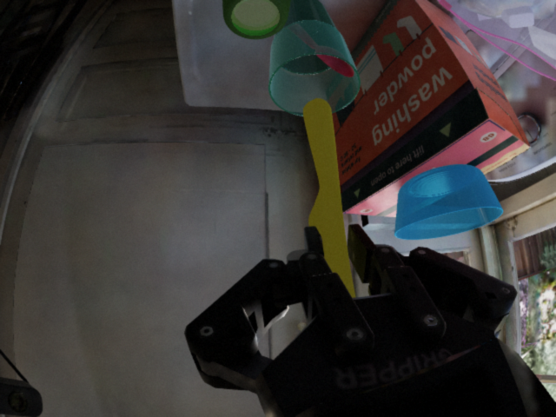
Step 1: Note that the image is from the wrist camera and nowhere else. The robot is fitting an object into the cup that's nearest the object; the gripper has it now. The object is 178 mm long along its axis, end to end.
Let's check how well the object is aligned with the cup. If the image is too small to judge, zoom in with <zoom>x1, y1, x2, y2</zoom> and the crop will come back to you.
<zoom>230, 0, 420, 190</zoom>
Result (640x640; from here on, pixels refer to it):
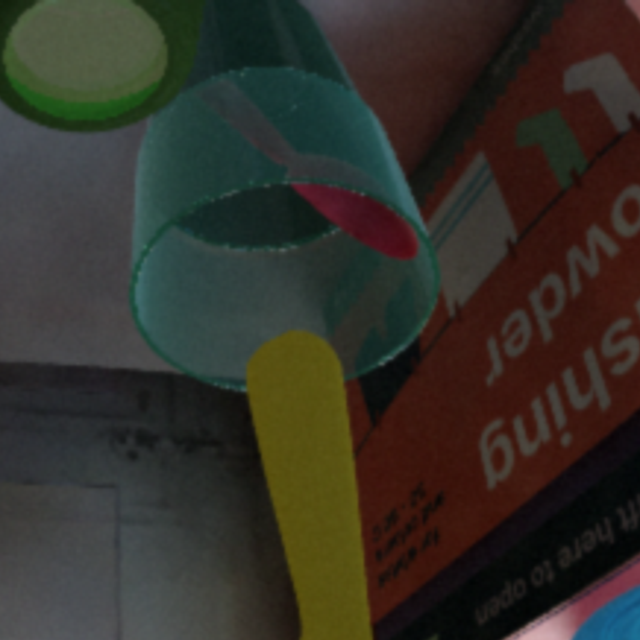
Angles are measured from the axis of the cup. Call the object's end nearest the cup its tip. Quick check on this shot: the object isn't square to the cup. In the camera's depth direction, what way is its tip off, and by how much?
Away from the camera, 4°
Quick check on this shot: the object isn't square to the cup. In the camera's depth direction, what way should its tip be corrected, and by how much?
Toward the camera, 4°
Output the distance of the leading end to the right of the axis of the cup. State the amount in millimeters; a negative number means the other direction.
0
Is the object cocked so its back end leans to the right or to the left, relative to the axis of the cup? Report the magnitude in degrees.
0°
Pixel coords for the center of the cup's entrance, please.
(286, 296)
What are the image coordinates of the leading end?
(292, 332)
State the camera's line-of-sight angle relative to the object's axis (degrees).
43°
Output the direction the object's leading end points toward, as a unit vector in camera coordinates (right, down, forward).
[-0.02, -0.91, 0.41]
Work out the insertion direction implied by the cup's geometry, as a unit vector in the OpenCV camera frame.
[-0.03, -0.94, 0.34]
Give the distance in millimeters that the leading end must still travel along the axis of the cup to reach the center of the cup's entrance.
14 mm
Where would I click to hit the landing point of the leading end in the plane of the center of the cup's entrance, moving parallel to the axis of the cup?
(286, 296)
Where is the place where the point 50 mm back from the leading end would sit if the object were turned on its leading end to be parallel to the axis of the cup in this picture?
(315, 484)
